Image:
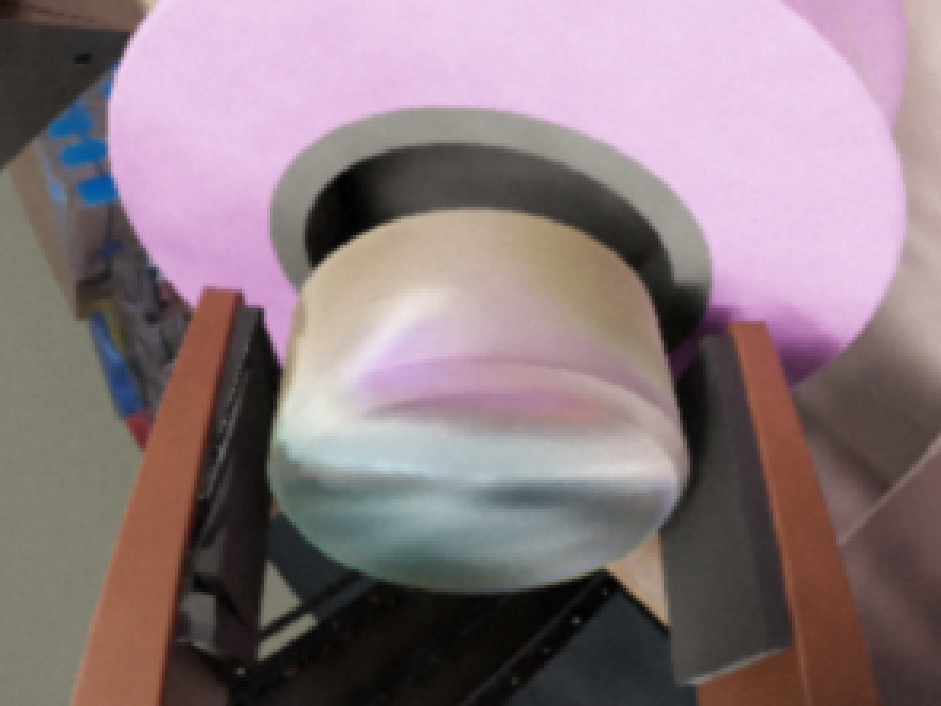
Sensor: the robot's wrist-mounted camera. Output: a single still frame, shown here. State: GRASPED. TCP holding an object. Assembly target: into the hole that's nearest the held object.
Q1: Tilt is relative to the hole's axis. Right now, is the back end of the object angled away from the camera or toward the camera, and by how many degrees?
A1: Toward the camera, 12 degrees
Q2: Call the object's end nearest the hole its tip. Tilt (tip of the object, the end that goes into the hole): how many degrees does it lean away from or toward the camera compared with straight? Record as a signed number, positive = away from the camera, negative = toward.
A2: 12°
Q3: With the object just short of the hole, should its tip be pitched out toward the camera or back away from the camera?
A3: Out toward the camera
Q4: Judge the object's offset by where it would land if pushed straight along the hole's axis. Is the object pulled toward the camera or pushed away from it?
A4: pushed
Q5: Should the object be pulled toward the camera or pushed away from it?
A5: pulled
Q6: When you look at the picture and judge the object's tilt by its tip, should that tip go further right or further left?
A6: The tip should go further right.
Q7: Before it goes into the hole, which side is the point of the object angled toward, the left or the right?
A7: It's angled toward the left.
